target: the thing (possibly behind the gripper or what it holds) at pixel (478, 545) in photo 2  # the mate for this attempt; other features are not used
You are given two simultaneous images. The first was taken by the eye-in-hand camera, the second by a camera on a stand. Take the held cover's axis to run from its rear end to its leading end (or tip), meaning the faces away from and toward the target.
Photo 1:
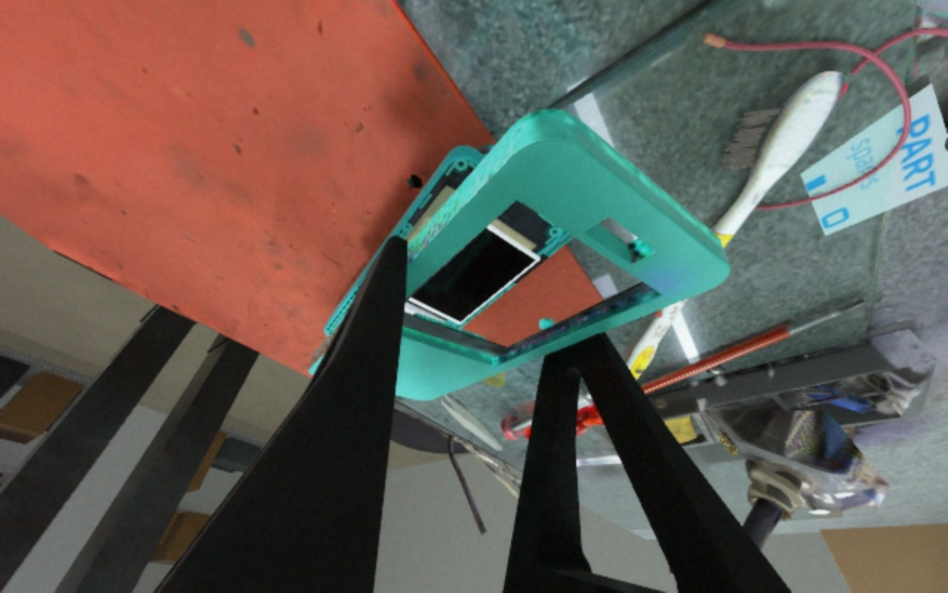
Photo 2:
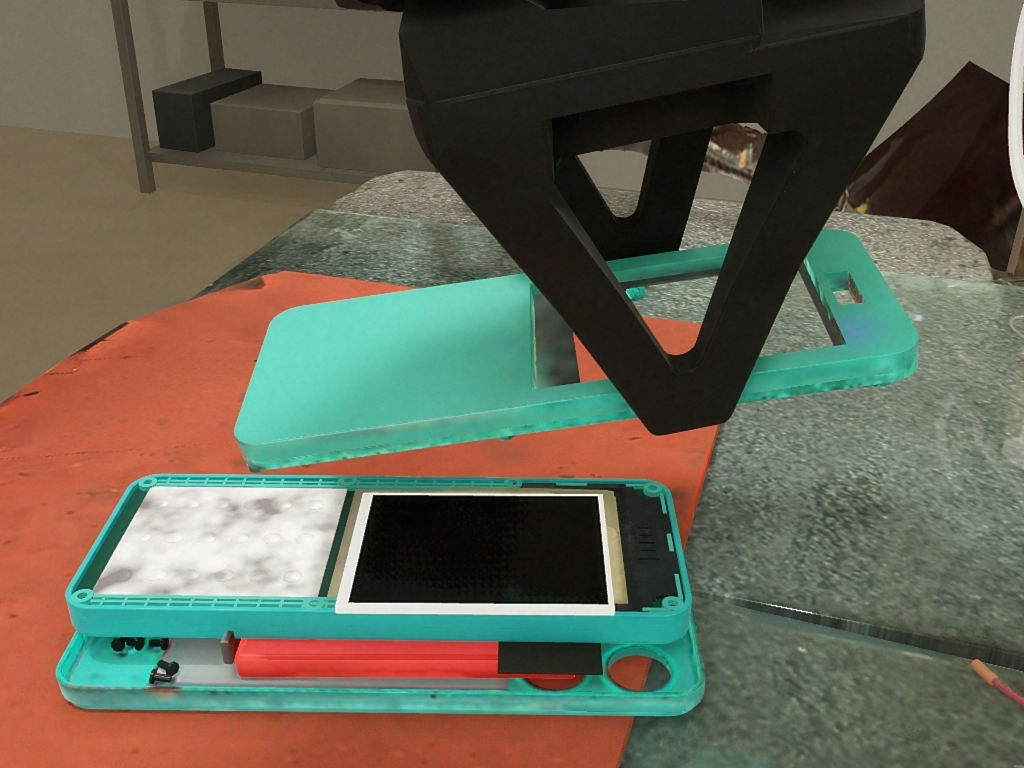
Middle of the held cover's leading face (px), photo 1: (448, 316)
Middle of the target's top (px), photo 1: (457, 275)
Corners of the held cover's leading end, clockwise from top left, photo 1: (512, 107), (701, 250), (427, 381), (311, 351)
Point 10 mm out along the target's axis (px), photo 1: (455, 293)
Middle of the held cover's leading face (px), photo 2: (558, 363)
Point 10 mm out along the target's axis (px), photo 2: (478, 504)
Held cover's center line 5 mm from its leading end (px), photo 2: (555, 342)
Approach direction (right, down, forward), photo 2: [0.00, 0.89, 0.46]
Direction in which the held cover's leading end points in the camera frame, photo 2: [0.16, 0.83, 0.54]
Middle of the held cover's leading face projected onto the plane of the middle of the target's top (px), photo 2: (555, 516)
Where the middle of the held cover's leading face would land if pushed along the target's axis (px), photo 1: (457, 237)
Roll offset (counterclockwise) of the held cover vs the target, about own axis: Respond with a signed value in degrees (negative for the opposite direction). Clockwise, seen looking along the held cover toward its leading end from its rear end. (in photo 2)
+2
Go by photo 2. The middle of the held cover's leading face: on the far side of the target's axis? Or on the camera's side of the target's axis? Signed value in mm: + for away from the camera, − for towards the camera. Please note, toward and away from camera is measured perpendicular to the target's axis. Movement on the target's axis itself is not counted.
+10.6
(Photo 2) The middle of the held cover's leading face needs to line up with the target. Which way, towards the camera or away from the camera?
Towards
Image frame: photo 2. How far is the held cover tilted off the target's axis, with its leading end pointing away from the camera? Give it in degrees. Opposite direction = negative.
+6
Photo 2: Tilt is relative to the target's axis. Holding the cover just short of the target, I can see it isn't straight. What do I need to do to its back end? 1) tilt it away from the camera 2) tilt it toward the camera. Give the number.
1
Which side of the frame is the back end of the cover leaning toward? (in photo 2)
Left
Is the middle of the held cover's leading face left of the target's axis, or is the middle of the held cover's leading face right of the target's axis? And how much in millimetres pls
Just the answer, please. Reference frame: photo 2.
Right, 16.1 mm
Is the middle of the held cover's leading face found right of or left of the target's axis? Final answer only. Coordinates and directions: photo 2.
Right
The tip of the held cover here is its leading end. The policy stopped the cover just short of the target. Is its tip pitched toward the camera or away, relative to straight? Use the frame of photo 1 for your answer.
Its tip is pitched toward the camera.
